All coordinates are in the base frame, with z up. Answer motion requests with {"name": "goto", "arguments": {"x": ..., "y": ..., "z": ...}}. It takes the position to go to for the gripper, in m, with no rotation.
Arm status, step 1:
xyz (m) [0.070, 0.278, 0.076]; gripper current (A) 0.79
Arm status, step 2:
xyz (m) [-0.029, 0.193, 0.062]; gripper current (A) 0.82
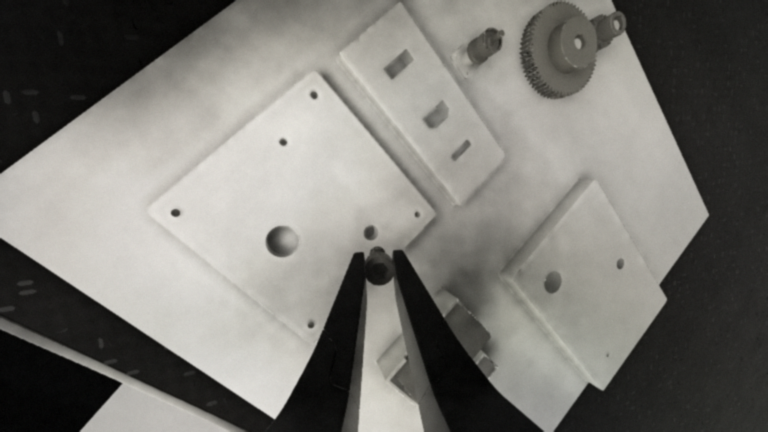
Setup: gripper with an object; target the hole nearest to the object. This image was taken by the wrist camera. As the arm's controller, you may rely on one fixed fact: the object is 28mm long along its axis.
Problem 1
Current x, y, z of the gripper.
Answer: [-0.029, 0.193, 0.062]

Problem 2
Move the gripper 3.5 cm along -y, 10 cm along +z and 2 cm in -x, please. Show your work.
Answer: Now at [-0.029, 0.193, 0.062]
Move by [-0.020, -0.035, 0.100]
x: -0.029 - 0.020 = -0.049
y: 0.193 - 0.035 = 0.158
z: 0.062 + 0.100 = 0.162
Final answer: {"name": "goto", "arguments": {"x": -0.049, "y": 0.158, "z": 0.162}}

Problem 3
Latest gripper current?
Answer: 0.82 A

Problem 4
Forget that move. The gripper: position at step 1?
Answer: [0.070, 0.278, 0.076]
